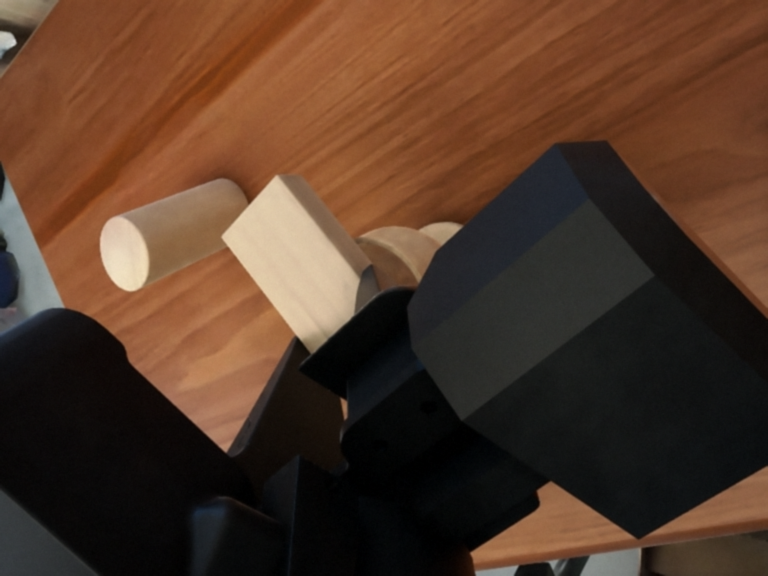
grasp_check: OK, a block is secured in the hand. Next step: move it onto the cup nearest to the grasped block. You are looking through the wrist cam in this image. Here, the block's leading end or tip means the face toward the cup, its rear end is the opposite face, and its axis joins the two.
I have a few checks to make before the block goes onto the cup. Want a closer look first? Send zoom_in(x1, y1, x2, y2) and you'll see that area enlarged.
zoom_in(170, 90, 600, 520)
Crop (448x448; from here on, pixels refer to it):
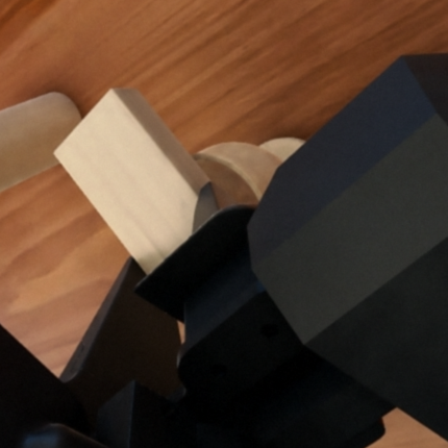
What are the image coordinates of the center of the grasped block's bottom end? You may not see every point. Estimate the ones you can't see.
(195, 229)
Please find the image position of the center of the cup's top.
(207, 227)
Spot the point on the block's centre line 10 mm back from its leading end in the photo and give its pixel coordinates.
(180, 236)
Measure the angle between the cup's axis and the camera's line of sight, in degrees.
37
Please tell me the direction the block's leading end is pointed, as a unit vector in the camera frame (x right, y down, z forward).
[0.40, -0.15, 0.90]
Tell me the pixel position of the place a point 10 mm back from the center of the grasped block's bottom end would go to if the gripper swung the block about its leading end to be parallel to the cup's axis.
(175, 238)
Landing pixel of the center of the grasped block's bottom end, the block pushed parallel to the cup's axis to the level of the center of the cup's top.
(206, 225)
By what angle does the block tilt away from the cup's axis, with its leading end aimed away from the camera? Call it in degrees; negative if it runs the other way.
10
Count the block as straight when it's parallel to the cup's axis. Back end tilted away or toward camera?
toward
